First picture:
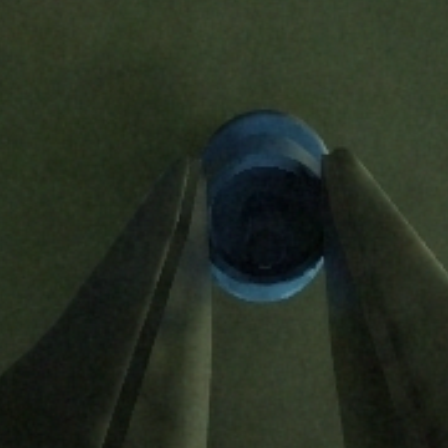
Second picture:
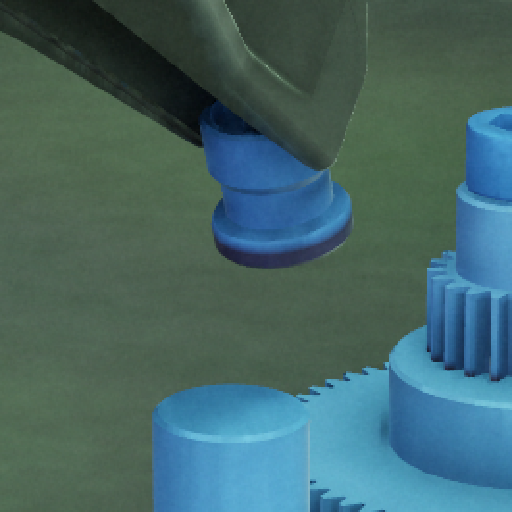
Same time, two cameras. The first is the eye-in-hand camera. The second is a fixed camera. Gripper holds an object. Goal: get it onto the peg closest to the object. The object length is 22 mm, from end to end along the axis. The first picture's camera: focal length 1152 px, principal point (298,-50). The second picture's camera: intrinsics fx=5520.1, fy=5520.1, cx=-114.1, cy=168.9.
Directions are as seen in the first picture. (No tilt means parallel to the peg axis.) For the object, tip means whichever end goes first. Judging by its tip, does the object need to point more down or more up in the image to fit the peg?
down

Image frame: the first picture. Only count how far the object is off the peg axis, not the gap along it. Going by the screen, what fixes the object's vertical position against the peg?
Bring it lower

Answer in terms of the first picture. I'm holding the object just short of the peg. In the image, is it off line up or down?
up

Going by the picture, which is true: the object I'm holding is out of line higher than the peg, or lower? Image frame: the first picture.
higher
